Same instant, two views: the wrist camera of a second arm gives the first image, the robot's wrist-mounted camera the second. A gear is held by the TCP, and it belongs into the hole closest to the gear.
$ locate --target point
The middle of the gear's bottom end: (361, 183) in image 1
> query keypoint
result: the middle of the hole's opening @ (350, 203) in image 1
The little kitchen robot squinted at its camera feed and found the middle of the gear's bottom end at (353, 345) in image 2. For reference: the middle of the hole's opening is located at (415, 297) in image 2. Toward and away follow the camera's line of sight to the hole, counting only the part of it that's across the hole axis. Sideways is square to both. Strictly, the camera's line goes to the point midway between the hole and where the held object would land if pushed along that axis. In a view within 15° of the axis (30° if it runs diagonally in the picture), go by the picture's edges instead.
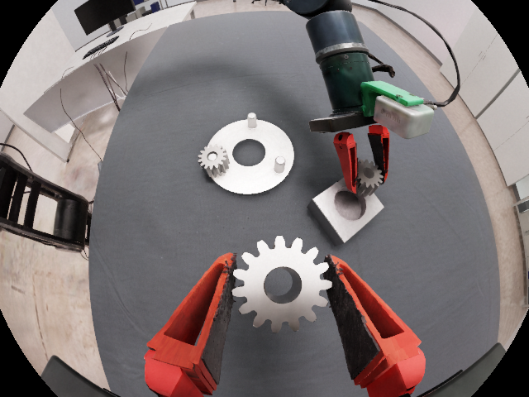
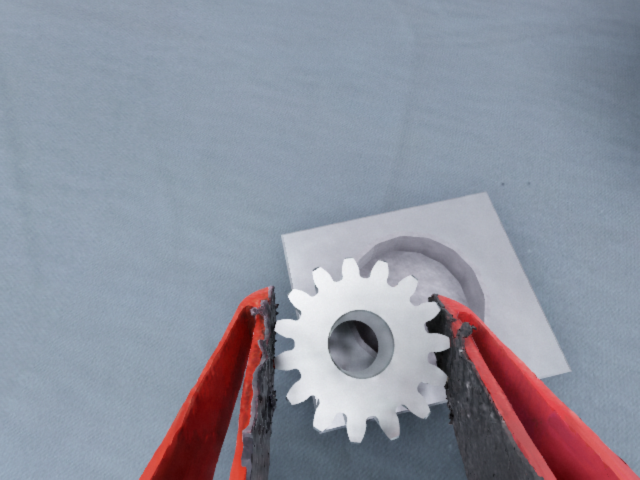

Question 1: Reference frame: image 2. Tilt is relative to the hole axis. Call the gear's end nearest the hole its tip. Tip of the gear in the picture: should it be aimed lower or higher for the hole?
lower
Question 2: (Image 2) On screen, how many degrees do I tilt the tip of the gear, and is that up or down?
6°, down
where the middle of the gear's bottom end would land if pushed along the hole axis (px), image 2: (351, 349)
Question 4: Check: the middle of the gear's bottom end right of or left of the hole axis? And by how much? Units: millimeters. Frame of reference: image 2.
left, 22.8 mm
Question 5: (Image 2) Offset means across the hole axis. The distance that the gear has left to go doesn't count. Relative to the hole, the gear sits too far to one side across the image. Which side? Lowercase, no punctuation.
left
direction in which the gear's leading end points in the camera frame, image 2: [0.02, 0.30, 0.95]
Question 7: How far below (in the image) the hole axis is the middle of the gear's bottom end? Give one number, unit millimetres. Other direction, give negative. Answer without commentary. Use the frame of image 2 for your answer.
17.1
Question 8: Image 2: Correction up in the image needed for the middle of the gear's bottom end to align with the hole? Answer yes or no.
yes
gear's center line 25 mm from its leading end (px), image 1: (368, 173)
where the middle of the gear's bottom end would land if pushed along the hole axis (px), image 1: (357, 186)
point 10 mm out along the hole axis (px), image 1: (353, 200)
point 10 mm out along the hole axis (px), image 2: (422, 290)
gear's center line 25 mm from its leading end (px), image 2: (360, 343)
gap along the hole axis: 10.2 mm
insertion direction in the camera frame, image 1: [-0.01, 0.35, 0.94]
